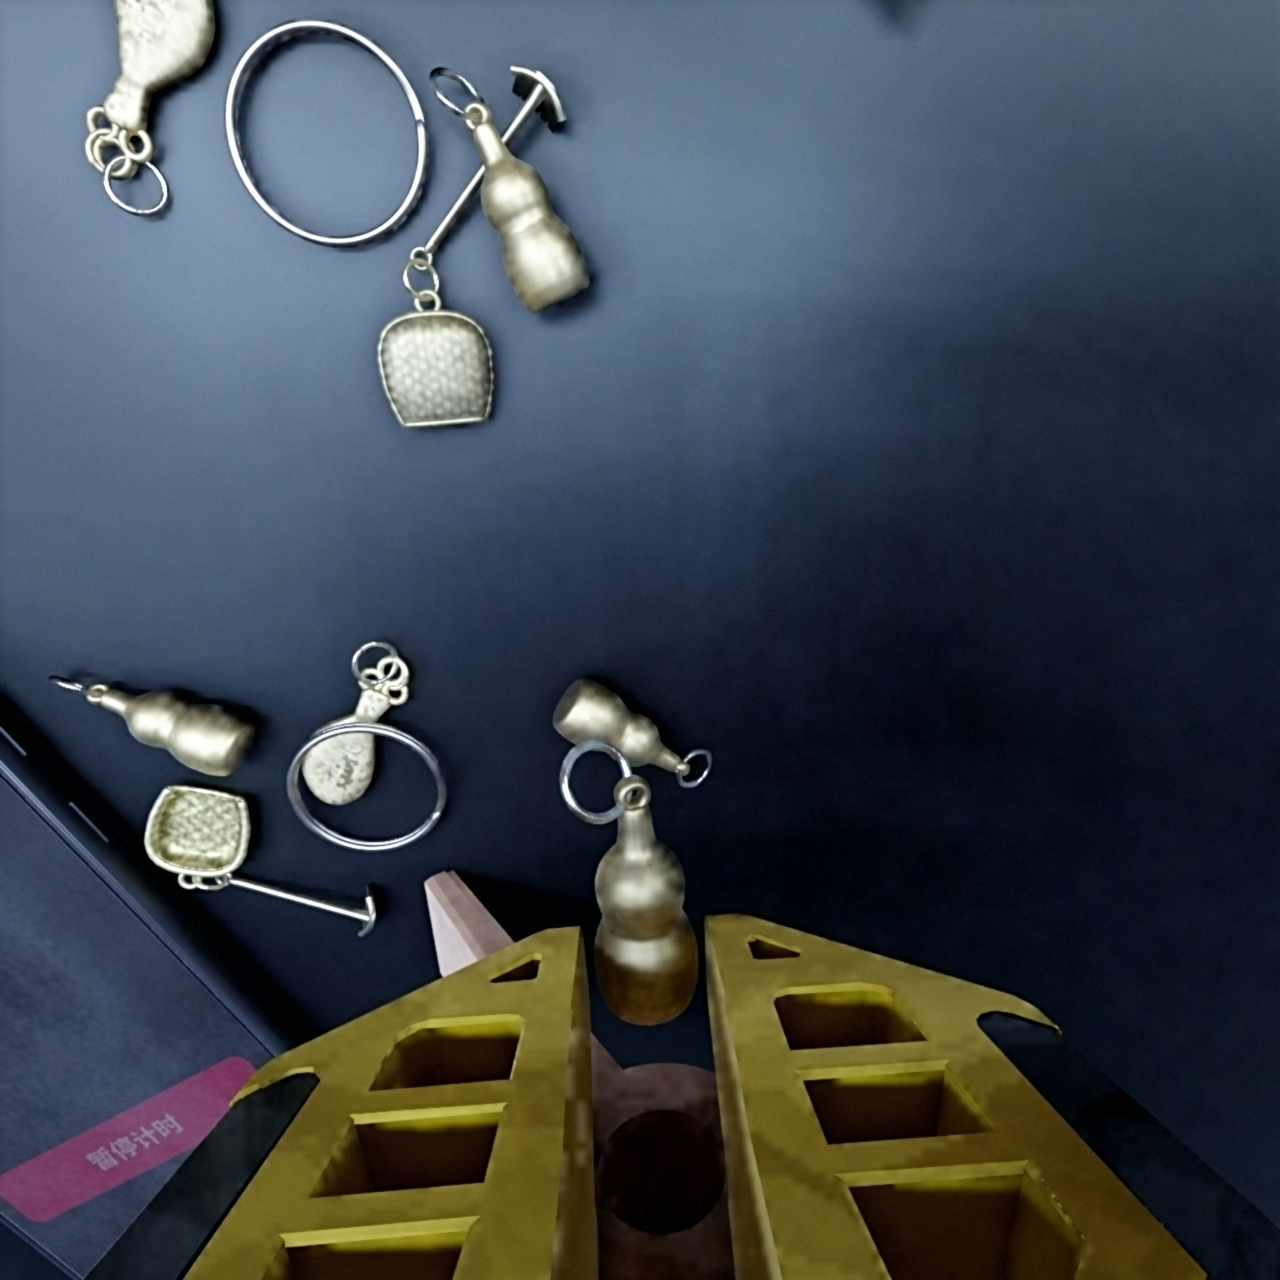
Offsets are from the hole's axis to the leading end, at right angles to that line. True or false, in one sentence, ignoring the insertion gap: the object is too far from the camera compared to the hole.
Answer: True, it is too far from the camera.

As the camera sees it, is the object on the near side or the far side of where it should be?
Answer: the far side
